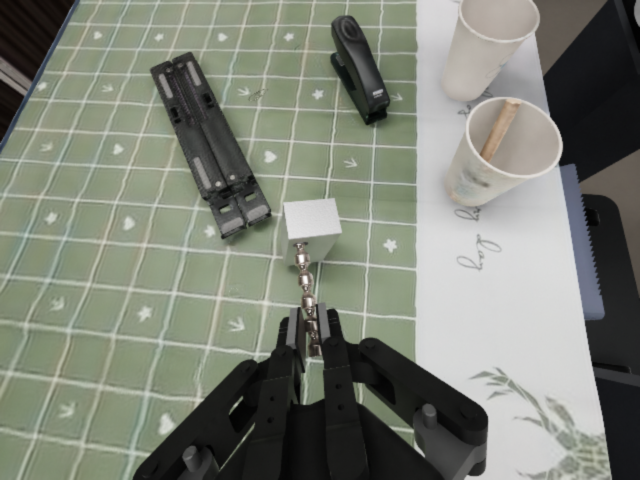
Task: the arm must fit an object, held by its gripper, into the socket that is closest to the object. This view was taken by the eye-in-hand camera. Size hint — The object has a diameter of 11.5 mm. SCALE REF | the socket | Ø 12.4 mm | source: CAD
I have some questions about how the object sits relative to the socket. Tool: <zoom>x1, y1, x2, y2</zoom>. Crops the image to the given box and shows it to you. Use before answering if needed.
<zoom>250, 200, 350, 300</zoom>
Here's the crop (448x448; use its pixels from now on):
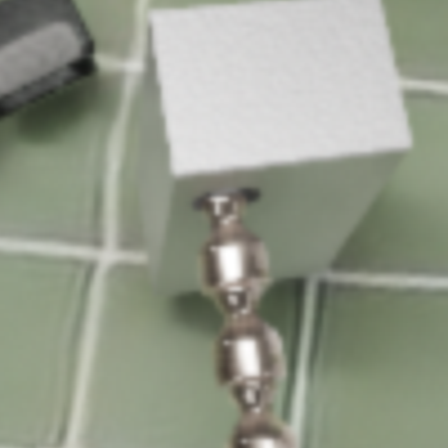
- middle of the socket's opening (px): (226, 199)
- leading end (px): (222, 200)
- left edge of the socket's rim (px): (191, 205)
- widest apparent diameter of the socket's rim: 71 px
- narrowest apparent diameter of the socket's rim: 21 px
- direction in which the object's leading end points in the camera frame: [-0.17, -0.94, 0.30]
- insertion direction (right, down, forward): [-0.18, -0.94, 0.30]
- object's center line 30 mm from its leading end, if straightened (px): (251, 374)
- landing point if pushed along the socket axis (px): (221, 192)
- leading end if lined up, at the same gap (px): (227, 207)

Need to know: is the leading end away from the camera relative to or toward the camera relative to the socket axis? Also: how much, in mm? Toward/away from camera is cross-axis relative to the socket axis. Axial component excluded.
Hard to tell from this view: somewhere between 9 mm toward and 3 mm away. A closer look or another angle would help.

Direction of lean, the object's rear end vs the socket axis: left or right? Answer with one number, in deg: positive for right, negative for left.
0
